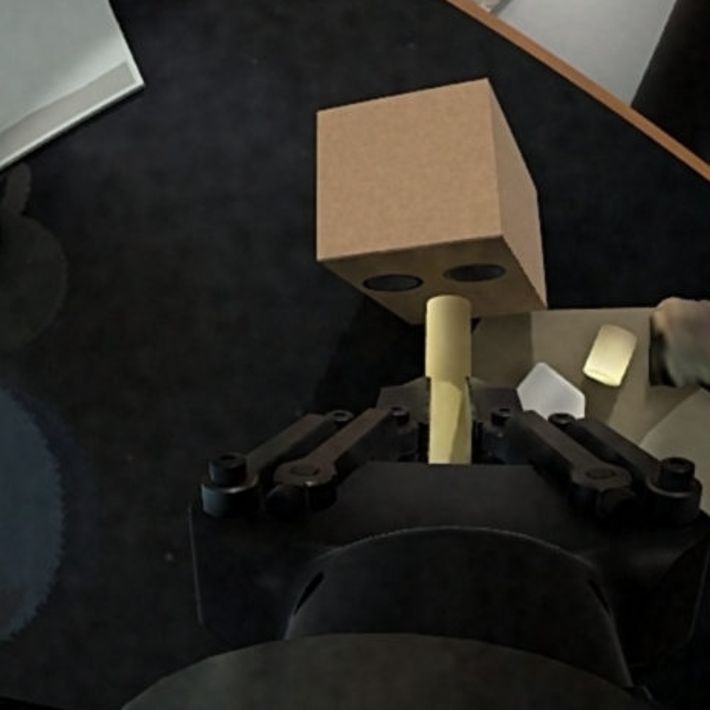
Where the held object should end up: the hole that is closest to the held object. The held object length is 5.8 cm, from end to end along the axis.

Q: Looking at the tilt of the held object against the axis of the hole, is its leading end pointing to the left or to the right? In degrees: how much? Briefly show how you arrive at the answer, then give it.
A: Leading end at x=448, y=303
50 mm back along its center line: x=446, y=457
If it were straight, that would be at x=455, y=459
The difference has a component of 7.7 px to the left
At about 3.28 px/mm, that's 7.7 / 3.28 = 2.3 mm
Its tail end leans asin(2.3 / 50) = 3° that way, so its leading end points to the right
=> right, 3°
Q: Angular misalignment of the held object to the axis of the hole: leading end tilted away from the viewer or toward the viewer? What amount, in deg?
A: away, 8°
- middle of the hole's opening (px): x=474, y=273
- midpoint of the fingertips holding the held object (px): x=447, y=383
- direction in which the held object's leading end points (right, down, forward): [0.04, -0.91, 0.40]
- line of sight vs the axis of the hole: 73°
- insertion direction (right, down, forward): [-0.02, -0.96, 0.29]
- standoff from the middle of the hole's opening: 9.6 mm
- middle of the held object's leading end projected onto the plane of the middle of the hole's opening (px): x=447, y=275
